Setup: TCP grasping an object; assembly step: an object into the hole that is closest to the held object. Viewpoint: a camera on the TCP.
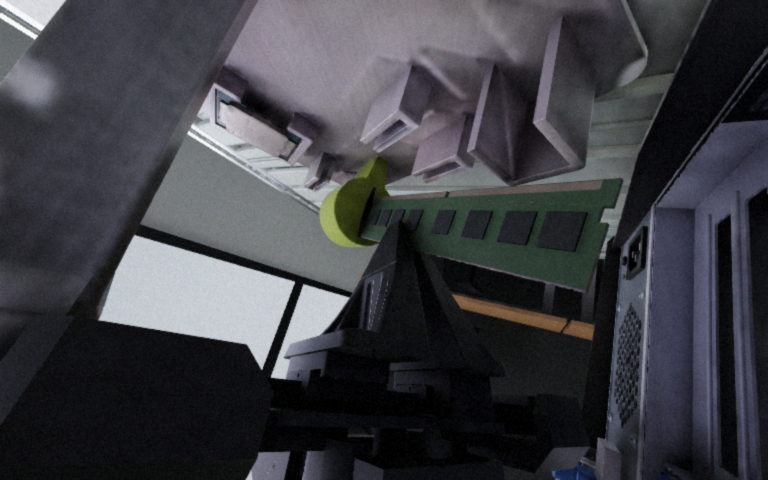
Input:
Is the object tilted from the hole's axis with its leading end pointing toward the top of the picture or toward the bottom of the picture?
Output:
up

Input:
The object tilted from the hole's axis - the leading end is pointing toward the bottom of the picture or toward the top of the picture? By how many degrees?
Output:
8 degrees up
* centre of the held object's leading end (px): (369, 217)
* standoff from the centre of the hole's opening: 4.8 mm

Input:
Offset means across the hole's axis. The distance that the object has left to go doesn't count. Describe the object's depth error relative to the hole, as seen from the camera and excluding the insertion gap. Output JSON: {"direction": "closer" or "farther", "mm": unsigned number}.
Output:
{"direction": "closer", "mm": 2.1}

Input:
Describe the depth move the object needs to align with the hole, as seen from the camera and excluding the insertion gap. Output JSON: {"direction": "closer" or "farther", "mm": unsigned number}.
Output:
{"direction": "farther", "mm": 2.1}

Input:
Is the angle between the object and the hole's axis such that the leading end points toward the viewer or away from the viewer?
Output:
away
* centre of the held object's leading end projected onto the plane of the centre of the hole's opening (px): (365, 218)
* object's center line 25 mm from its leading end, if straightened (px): (389, 212)
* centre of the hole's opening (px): (366, 211)
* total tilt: 10 degrees
